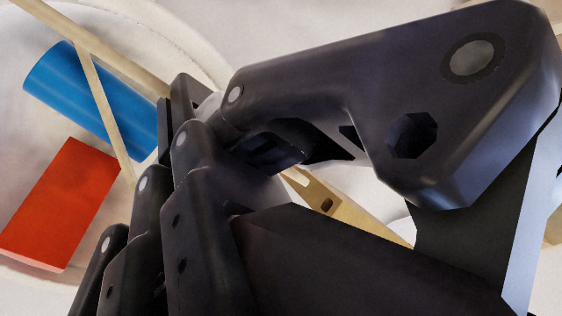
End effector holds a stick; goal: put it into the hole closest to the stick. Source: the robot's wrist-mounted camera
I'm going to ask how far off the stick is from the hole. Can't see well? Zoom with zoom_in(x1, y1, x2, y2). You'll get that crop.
zoom_in(270, 140, 370, 240)
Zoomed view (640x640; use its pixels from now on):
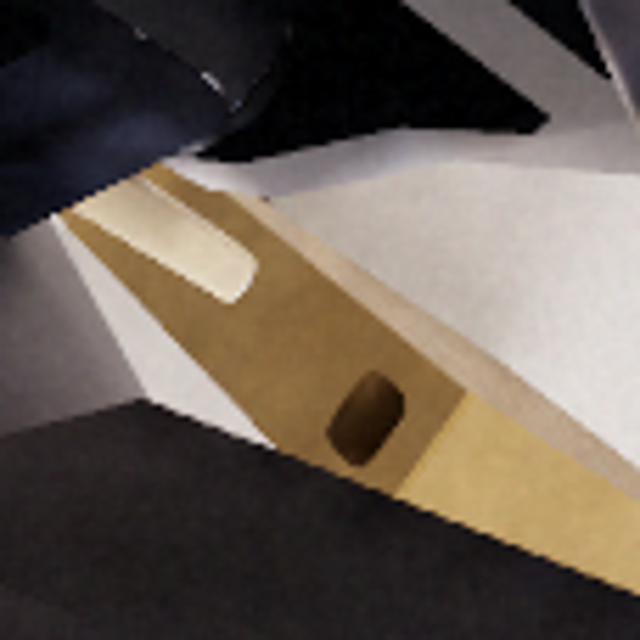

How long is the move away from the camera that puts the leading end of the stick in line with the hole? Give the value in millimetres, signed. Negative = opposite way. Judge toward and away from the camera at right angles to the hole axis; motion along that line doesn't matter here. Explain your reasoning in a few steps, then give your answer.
Leading end at (230, 271), hole at (365, 418)
Gap along the axis ≈ 17.0 mm
Pushed straight in, it lands at (409, 387)
Its miss has a component of 19.6 px towards the camera
Scale that way ≈ 7.9 px/mm
Offset = 19.6 / 7.9 = 2.5 mm
Final answer: +2.5

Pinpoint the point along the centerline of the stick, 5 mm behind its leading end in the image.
(179, 237)

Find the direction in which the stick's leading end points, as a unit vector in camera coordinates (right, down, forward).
[0.71, 0.47, 0.51]
